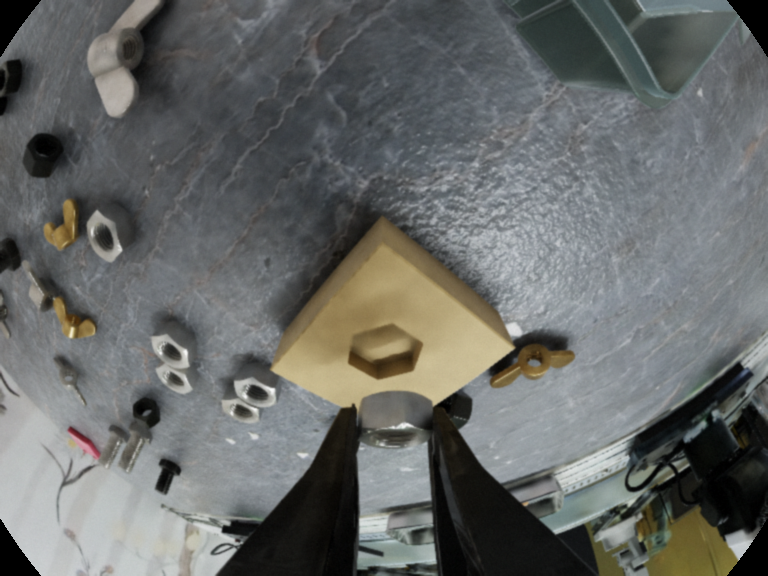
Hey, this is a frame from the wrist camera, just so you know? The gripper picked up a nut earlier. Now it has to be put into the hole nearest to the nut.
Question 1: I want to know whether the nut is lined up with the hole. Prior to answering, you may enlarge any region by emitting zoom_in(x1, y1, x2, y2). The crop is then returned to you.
zoom_in(300, 310, 470, 480)
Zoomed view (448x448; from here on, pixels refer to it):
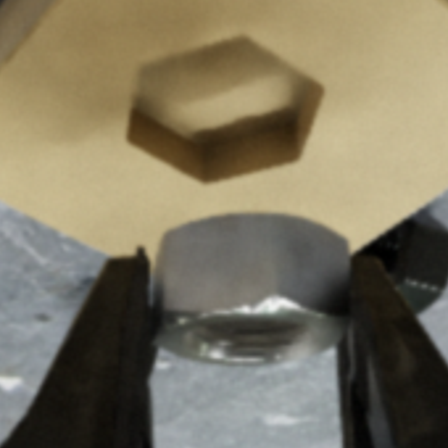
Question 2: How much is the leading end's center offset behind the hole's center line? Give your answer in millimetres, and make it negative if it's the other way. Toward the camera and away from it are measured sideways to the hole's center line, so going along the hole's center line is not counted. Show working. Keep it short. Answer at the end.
Leading end at [247, 249], hole at [223, 116]
Gap along the axis ≈ 19.6 mm
Pushed straight in, it lands at [243, 143]
Its miss has a component of 27.3 px away from the viewer
Scale that way ≈ 4.78 px/mm
Offset = 27.3 / 4.78 = 5.7 mm
Final answer: 5.7
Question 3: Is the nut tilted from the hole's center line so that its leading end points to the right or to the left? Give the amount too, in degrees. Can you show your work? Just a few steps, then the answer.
Leading end at [247, 249]
10 mm back along its center line: [250, 319]
If it were straight, that would be at [249, 312]
The difference has a component of 0.6 px to the right
At about 8.08 px/mm, that's 0.6 / 8.08 = 0.1 mm
Its rear end leans asin(0.1 / 10) = 1° that way, so its leading end points to the left
Final answer: Left, 1 degree
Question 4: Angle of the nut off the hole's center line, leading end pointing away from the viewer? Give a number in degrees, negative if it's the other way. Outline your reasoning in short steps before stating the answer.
Leading end at [247, 249]
10 mm back along its center line: [250, 319]
If it were straight, that would be at [249, 312]
The difference has a component of 8.5 px away from the viewer
At about 4.06 px/mm, that's 8.5 / 4.06 = 2.1 mm
Its rear end leans asin(2.1 / 10) = 12° that way, so its leading end points toward the viewer
Final answer: -12
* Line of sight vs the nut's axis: 66 degrees
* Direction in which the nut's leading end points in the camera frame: [-0.02, -0.70, 0.72]
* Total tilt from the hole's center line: 12 degrees
